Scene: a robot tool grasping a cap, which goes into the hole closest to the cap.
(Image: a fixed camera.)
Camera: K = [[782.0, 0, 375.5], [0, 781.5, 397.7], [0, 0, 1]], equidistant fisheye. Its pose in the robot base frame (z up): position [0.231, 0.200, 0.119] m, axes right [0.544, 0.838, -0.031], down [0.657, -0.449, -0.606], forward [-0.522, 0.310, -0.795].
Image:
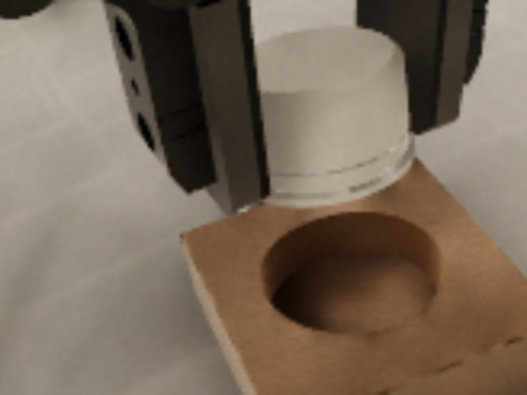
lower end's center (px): [321, 156]
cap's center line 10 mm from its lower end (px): [314, 104]
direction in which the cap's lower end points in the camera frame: [0.08, 0.66, 0.74]
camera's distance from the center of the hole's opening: 14.7 cm
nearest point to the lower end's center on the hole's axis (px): [344, 163]
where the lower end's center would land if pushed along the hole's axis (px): [331, 258]

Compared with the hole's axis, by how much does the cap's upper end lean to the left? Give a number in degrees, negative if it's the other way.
+2

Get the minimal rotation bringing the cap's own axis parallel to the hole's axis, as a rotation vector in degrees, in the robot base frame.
[0, 5, 0]

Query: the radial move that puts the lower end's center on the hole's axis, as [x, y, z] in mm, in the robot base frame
[4.1, 2.0, 0.0]

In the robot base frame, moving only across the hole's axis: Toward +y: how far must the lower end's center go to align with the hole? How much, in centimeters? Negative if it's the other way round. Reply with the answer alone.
+0.2

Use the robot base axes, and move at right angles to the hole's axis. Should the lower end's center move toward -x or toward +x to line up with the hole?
+x

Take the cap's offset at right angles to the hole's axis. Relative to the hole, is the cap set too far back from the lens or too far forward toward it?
Too far back from the lens, 3 mm.

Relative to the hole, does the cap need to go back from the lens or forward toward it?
Forward toward the lens, 3 mm.

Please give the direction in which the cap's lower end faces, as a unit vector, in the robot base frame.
[0.09, 0.00, -1.00]

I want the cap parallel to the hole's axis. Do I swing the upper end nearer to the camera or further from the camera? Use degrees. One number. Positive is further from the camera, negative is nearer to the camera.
-5

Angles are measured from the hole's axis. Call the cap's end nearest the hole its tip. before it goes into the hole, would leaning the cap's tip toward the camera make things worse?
yes
